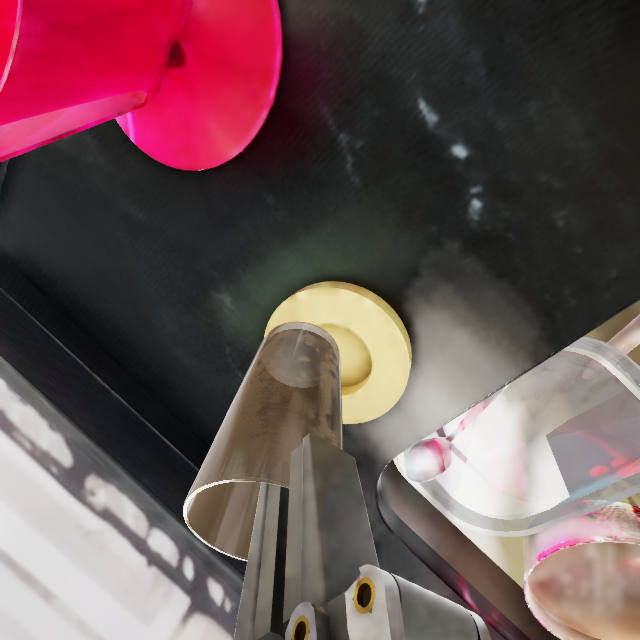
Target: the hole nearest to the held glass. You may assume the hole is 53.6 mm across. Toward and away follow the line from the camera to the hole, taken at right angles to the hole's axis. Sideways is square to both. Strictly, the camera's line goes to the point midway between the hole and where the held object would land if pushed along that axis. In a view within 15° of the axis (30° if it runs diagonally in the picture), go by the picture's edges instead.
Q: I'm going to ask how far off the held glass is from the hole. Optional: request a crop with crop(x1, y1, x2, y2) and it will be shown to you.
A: crop(110, 200, 410, 500)
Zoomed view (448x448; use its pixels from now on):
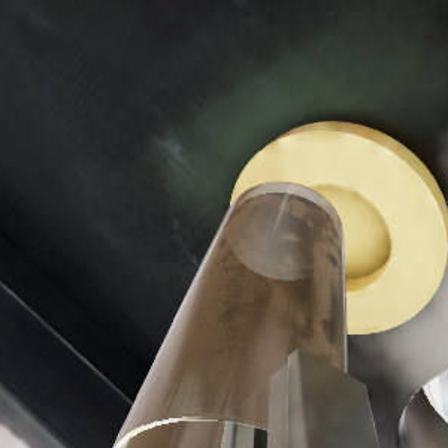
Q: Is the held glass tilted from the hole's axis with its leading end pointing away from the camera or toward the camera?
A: toward
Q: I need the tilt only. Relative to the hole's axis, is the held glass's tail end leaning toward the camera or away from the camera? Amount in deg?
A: away, 3.2°
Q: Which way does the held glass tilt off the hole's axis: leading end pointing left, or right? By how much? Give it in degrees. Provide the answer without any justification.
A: left, 17.0°
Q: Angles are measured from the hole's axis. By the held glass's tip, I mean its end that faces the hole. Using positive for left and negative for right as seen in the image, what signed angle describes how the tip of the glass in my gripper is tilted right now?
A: 17.0°
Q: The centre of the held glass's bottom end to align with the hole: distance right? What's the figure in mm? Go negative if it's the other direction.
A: 19.5
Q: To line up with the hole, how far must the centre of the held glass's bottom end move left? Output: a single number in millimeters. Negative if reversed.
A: -19.5
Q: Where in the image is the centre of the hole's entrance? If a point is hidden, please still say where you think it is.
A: x=331, y=239
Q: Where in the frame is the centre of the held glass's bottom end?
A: x=284, y=228
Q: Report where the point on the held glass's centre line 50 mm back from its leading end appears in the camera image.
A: x=266, y=315
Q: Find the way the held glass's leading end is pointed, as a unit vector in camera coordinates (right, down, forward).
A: [0.09, -0.55, 0.83]
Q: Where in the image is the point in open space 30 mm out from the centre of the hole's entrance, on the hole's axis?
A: x=309, y=274
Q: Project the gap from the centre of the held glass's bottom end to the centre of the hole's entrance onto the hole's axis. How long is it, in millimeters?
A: 8.6 mm
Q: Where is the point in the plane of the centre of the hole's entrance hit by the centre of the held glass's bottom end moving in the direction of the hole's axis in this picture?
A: x=291, y=220
